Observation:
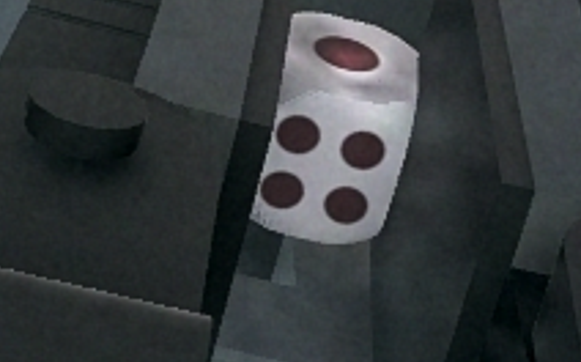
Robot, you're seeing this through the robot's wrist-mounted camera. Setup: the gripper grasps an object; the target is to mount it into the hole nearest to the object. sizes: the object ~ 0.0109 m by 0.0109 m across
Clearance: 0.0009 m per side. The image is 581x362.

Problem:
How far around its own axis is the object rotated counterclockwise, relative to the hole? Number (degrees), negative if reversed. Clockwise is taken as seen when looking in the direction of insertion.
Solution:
-1
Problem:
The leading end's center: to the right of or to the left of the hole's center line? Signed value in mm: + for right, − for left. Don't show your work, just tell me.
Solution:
6.1
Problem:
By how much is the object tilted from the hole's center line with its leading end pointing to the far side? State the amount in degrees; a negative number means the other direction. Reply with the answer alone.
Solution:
15
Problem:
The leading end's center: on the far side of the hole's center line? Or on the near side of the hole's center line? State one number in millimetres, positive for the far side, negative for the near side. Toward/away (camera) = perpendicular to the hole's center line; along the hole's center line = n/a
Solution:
2.1
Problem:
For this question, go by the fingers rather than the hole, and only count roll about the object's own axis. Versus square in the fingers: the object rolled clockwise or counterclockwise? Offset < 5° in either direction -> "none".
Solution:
none
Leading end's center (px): [304, 196]
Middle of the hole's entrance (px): [198, 229]
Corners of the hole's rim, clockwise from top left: [108, 176], [290, 222], [296, 288], [96, 237]
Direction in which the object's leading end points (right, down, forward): [-0.24, 0.86, 0.45]
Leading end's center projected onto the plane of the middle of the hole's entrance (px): [290, 245]
